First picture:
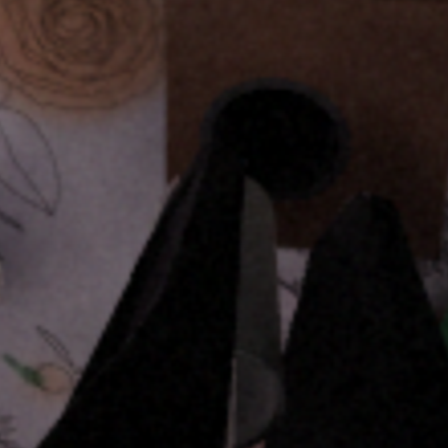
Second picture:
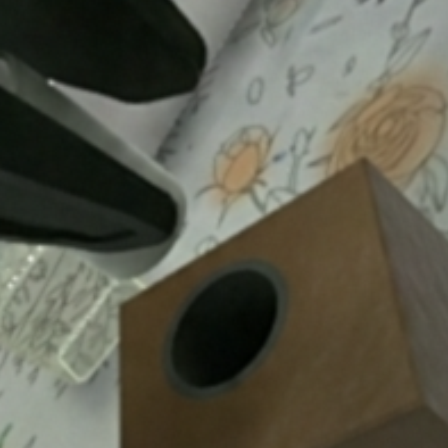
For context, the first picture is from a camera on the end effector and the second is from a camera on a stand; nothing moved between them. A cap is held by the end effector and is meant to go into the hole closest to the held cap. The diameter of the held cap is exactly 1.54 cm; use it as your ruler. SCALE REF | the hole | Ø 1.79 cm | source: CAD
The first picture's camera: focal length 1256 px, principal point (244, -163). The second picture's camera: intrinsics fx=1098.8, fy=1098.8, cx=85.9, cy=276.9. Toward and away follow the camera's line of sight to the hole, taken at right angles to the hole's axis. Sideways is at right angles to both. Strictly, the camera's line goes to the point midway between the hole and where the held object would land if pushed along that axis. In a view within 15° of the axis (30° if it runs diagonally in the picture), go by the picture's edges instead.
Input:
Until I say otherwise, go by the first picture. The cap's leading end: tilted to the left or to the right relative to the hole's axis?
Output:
Left

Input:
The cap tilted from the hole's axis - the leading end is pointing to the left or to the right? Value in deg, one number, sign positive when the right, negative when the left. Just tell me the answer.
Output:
-6.7
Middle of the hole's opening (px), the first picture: (275, 141)
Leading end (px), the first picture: (213, 213)
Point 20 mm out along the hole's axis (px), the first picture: (263, 241)
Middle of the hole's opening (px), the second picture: (222, 327)
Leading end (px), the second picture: (143, 228)
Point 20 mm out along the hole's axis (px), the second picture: (121, 249)
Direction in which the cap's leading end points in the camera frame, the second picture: [0.68, 0.42, 0.61]
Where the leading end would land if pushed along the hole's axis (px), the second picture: (219, 289)
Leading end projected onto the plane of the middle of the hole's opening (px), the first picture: (227, 137)

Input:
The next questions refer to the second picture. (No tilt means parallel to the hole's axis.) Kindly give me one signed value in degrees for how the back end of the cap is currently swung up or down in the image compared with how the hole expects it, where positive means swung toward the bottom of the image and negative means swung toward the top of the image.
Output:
+3.0°

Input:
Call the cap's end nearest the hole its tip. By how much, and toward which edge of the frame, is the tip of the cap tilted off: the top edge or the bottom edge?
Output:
3.0° toward the top edge
